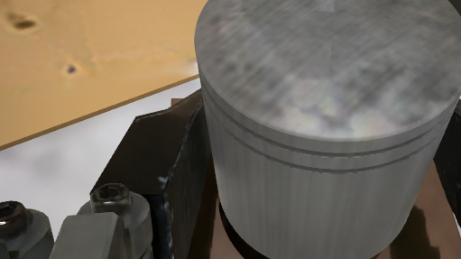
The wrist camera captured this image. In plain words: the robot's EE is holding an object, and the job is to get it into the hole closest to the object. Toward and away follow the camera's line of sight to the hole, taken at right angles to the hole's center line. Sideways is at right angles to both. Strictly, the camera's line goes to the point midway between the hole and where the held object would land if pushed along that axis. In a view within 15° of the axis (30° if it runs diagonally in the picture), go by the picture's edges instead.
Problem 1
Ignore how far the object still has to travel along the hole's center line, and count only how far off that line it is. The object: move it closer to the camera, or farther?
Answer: Farther

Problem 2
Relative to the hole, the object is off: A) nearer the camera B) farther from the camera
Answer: A

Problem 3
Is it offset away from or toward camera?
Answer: Toward

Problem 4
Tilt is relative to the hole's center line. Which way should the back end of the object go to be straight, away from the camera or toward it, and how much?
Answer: Toward the camera, 2.1 degrees.

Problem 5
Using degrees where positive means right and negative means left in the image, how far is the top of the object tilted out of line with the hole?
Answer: -8.8°

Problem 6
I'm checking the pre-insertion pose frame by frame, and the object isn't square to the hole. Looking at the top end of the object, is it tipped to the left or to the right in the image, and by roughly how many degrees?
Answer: To the left, about 8.8°

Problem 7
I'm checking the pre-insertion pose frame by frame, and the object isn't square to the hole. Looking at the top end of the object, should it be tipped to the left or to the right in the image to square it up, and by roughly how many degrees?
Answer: To the right, about 8.8°
